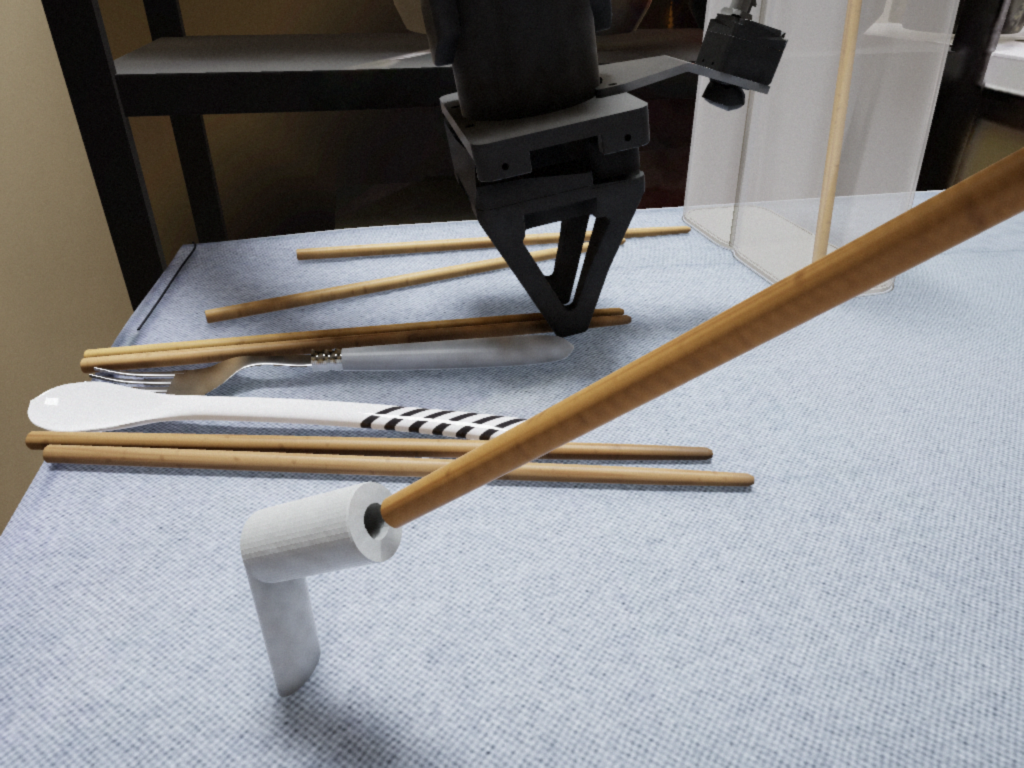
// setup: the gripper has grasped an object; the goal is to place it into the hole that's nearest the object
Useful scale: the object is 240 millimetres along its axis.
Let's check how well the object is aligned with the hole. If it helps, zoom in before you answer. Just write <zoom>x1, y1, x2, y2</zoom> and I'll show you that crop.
<zoom>340, 400, 530, 590</zoom>
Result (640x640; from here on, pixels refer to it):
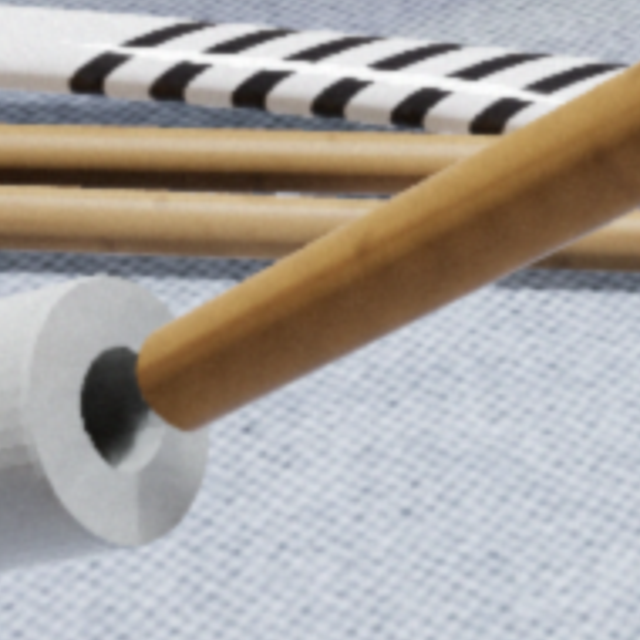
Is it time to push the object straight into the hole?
Not yet. Swing the object's rear end 11° down in the image and 6° farther from the camera, pivoting on its leading end. Shift the object 0.9 mm down in the image and 0.6 mm closer to the camera. Then slide it straight in.
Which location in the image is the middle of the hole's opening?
[123, 408]
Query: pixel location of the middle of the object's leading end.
[173, 382]
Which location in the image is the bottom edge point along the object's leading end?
[191, 434]
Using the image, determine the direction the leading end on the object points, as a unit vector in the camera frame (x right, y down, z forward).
[-0.74, 0.44, 0.52]
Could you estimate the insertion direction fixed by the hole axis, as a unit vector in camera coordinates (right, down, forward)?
[-0.85, 0.26, 0.46]
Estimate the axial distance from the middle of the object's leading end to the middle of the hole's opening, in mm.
3.6 mm
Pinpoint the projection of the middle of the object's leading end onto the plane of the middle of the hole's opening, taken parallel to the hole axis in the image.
[127, 392]
